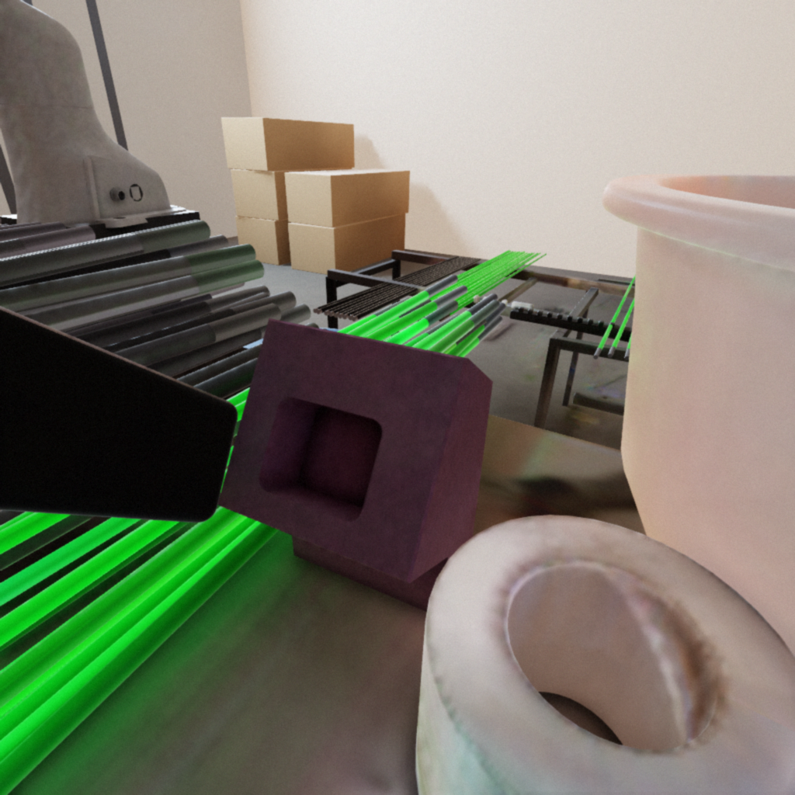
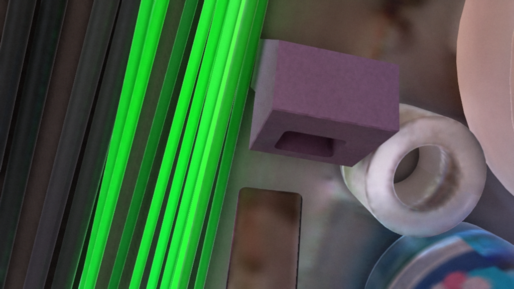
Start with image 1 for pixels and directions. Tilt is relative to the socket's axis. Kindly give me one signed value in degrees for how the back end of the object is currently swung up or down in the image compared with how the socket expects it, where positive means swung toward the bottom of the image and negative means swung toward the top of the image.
-8.9°
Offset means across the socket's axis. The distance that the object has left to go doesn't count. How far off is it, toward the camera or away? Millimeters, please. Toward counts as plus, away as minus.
-15.5 mm
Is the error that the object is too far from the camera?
Yes
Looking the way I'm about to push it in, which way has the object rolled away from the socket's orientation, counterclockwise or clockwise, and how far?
Counterclockwise, 10.3°.
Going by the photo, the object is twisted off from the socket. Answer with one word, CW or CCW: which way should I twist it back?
CW
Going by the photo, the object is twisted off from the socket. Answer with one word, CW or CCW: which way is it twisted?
CCW
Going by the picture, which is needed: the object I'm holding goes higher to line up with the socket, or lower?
higher
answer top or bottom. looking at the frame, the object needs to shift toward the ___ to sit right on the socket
top
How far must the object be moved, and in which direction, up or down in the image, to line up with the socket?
0.8 mm up
